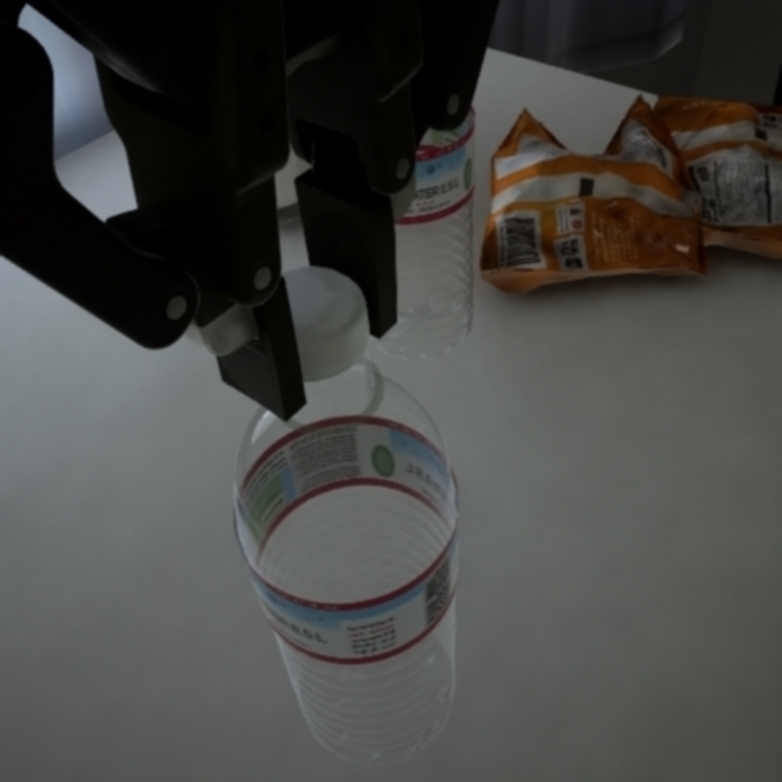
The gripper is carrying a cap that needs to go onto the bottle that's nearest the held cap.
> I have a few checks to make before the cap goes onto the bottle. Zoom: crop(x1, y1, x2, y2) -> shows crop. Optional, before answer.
crop(200, 240, 410, 450)
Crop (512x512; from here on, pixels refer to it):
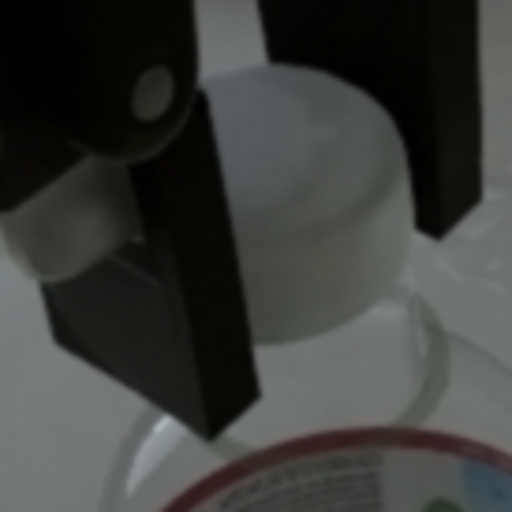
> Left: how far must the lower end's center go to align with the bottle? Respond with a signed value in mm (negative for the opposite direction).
-1.7
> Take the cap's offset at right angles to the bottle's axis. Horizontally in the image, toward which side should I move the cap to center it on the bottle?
The right.
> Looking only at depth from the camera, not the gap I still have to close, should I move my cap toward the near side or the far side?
Toward the near side.
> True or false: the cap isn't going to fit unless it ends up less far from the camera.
True
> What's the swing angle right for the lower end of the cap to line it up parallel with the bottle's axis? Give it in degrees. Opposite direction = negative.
2
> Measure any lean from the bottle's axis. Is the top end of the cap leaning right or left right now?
Right
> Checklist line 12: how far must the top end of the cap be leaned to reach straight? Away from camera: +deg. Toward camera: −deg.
2°
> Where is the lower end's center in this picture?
(268, 241)
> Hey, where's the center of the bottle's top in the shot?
(296, 292)
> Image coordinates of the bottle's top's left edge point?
(179, 314)
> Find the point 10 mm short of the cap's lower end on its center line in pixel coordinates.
(256, 165)
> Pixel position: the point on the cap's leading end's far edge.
(249, 145)
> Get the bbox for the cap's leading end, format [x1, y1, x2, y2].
[121, 143, 415, 350]
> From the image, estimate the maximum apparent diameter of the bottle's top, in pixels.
235 px
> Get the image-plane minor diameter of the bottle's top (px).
162 px
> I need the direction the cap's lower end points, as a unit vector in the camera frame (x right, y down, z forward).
[0.04, 0.66, 0.75]
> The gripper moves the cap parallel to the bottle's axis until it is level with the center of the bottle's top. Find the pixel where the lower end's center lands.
(271, 257)
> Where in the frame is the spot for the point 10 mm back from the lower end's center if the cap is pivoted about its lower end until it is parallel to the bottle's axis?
(252, 163)
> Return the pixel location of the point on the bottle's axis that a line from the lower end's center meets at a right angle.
(293, 276)
